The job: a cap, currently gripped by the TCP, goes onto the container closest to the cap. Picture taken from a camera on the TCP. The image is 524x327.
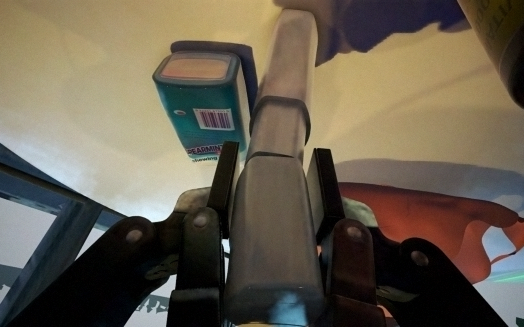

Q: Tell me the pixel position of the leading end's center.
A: [270, 196]
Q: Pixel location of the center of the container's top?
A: [271, 180]
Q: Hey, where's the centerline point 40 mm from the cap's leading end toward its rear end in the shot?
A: [272, 303]
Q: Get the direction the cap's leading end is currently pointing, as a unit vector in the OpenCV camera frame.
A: [0.01, -0.70, 0.71]
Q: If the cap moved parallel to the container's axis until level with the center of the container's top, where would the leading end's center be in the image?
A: [272, 182]
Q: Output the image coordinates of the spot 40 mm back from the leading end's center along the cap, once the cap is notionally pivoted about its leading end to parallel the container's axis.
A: [252, 306]
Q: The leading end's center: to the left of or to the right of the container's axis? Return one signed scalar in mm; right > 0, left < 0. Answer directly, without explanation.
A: 0
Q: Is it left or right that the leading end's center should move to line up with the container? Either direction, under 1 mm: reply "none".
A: none
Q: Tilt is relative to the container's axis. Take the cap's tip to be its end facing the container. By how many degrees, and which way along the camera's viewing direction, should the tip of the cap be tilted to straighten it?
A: 13° toward the camera
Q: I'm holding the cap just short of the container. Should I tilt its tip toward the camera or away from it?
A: Toward the camera.
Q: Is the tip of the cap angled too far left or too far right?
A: Too far left
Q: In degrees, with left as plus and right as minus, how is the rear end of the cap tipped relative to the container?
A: -8°
